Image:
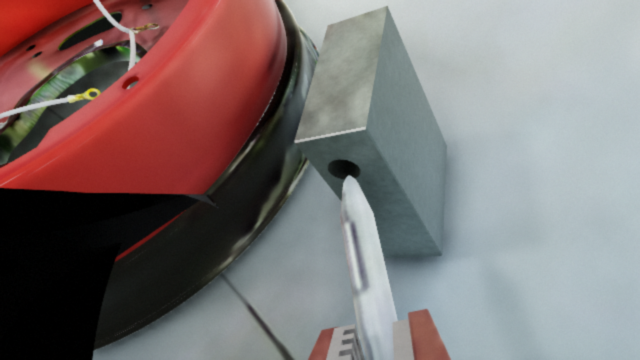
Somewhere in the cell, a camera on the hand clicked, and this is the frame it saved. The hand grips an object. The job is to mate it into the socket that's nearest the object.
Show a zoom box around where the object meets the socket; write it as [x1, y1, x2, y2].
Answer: [270, 130, 430, 290]
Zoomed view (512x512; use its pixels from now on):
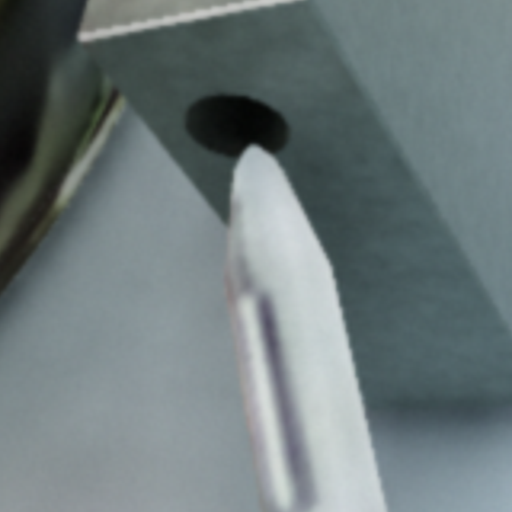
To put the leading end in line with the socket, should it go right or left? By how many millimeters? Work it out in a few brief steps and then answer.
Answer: Leading end at [252, 149], socket at [236, 127]
Gap along the axis ≈ 2.0 mm
Pushed straight in, it lands at [256, 129]
Its miss has a component of 19.6 px right
Scale that way ≈ 12.05 px/mm
Offset = 19.6 / 12.05 = 1.6 mm
Final answer: left, 1.6 mm
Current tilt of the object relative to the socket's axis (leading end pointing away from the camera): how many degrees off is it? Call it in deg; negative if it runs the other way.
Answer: 10
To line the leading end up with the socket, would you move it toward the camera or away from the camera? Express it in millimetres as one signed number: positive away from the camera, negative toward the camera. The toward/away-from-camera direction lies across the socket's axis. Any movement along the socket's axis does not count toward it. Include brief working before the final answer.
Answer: Leading end at [252, 149], socket at [236, 127]
Gap along the axis ≈ 2.0 mm
Pushed straight in, it lands at [256, 129]
Its miss has a component of 2.1 px toward the camera
Scale that way ≈ 6.97 px/mm
Offset = 2.1 / 6.97 = 0.3 mm
Final answer: 0.3
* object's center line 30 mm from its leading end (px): [314, 470]
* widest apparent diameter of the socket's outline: 109 px
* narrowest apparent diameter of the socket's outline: 62 px
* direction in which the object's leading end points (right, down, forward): [-0.10, -0.73, 0.67]
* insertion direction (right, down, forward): [0.19, -0.81, 0.55]
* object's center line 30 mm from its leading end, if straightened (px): [187, 492]
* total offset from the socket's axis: 1.7 mm
